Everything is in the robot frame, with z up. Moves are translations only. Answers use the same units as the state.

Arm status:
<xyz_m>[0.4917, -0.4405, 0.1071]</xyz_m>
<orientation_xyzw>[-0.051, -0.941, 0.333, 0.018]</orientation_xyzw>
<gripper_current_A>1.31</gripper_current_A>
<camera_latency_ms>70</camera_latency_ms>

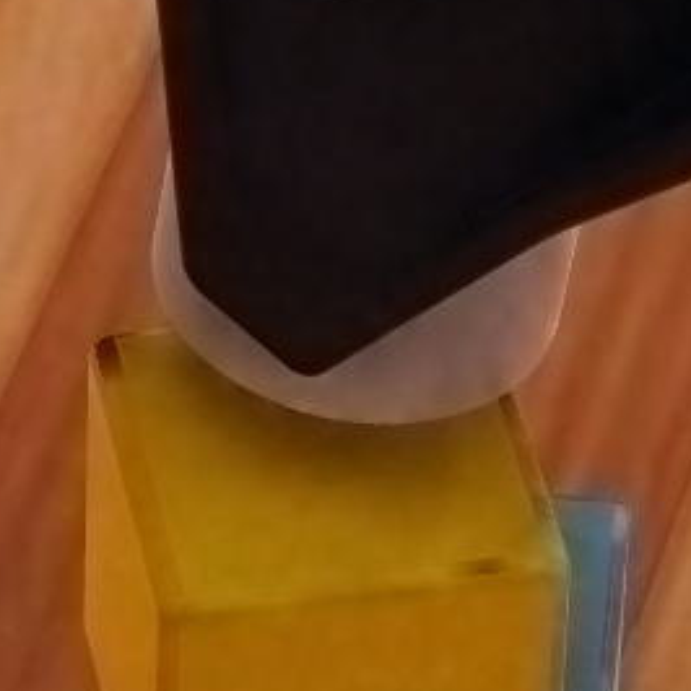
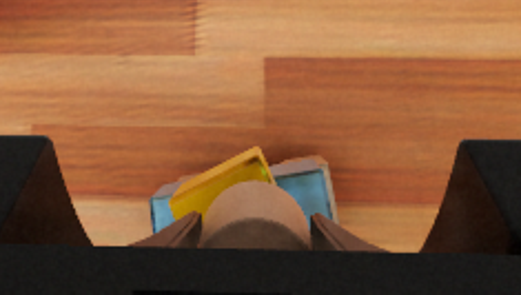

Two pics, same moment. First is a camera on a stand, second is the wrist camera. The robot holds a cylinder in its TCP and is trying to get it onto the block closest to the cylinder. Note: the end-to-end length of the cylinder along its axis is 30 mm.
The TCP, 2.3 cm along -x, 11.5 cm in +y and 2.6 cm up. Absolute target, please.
[0.4687, -0.3255, 0.1331]
